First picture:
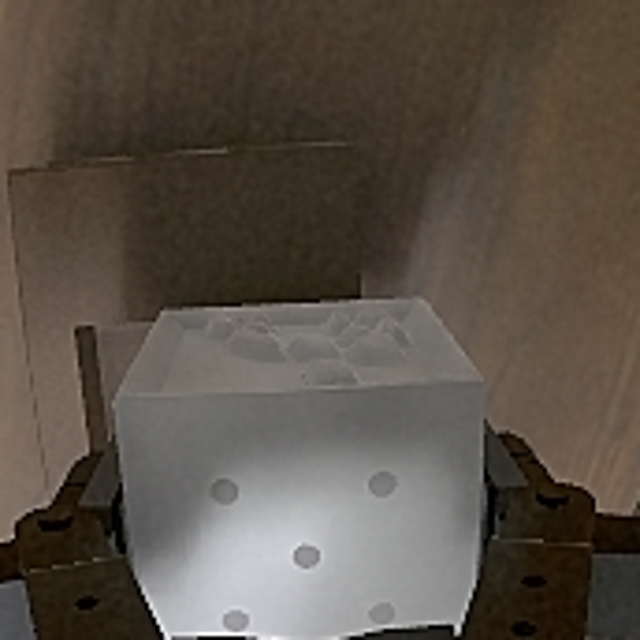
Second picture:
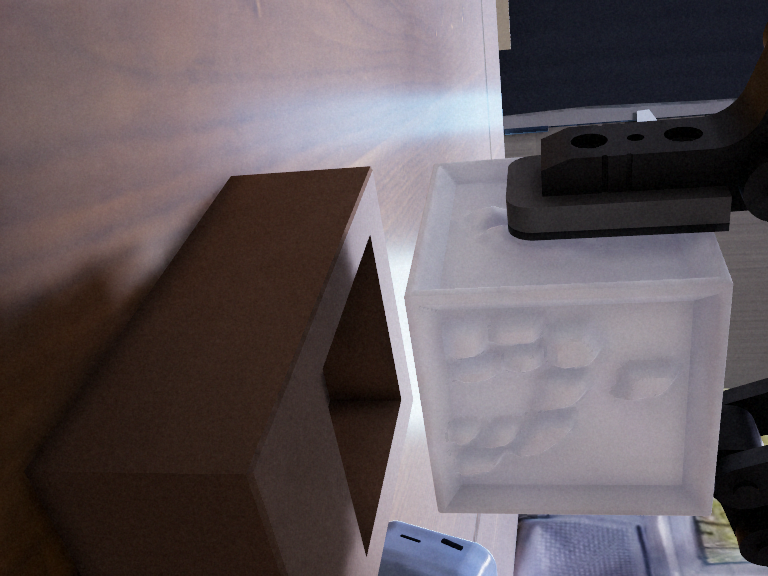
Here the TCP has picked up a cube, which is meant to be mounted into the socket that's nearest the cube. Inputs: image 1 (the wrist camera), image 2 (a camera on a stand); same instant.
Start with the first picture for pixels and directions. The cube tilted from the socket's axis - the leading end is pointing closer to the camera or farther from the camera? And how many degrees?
Closer, 1°
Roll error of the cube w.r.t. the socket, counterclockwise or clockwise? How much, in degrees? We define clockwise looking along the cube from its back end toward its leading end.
Clockwise, 1°
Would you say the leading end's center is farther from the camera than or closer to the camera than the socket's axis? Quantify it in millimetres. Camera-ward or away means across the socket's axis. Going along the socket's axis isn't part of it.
Closer, 10.7 mm
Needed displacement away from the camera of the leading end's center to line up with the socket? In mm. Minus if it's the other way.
10.7
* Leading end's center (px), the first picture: (298, 427)
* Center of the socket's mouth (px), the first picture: (200, 433)
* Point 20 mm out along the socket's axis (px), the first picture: (193, 467)
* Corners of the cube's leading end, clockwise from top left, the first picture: (160, 309), (424, 296), (422, 531), (182, 543)
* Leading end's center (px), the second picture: (435, 330)
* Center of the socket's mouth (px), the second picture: (368, 389)
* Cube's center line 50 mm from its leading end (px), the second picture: (684, 322)
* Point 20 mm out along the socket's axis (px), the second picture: (451, 389)
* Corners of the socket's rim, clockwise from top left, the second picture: (370, 233), (401, 399), (366, 558), (320, 375)
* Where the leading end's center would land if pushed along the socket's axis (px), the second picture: (345, 332)
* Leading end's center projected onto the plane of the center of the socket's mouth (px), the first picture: (295, 397)
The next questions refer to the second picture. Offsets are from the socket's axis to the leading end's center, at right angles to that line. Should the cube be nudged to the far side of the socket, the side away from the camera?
Yes
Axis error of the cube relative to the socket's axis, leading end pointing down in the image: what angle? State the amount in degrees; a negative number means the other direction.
1
